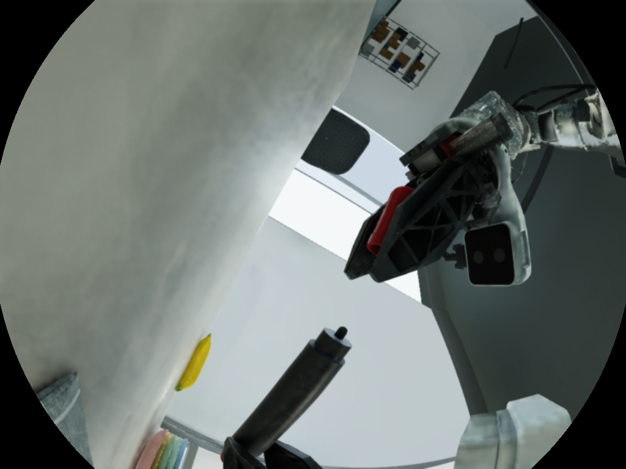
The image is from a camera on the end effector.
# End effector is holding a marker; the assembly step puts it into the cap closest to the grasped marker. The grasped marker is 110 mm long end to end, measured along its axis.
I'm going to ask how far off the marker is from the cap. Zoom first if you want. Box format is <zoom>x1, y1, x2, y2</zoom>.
<zoom>210, 190, 470, 450</zoom>
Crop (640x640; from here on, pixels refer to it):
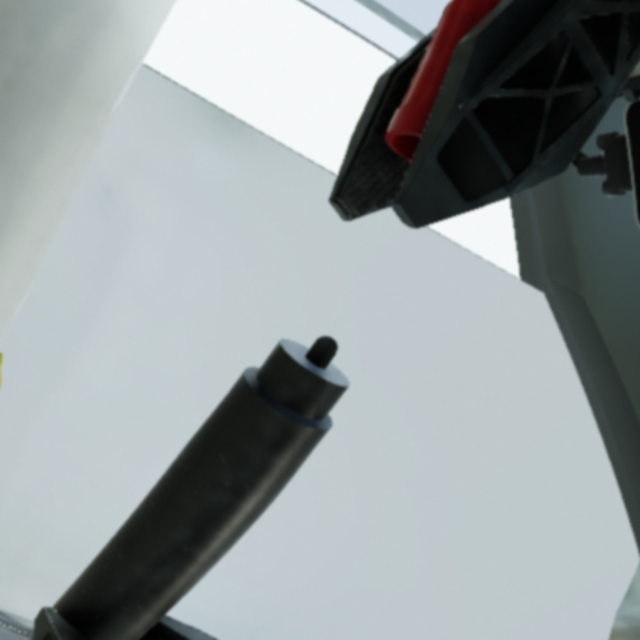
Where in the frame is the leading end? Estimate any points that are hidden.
[332, 337]
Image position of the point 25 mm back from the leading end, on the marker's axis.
[250, 448]
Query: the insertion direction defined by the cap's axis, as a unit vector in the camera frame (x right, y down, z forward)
[0.46, -0.85, 0.25]
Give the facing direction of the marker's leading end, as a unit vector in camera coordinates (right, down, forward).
[0.54, -0.83, 0.10]
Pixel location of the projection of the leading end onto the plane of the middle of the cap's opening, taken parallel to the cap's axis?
[421, 150]
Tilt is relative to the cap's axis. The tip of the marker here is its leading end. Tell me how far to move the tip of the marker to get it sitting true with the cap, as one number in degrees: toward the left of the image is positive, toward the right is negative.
7.2°
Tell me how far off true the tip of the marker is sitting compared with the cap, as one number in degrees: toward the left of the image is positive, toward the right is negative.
-7.2°
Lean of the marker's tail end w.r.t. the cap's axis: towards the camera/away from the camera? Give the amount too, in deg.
6.5° away
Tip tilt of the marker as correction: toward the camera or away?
As correction, the tip should be tilted 6.5° away from the camera.
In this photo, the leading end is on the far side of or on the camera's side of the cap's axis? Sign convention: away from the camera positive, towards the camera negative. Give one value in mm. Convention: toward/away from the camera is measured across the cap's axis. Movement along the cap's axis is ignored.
-0.8
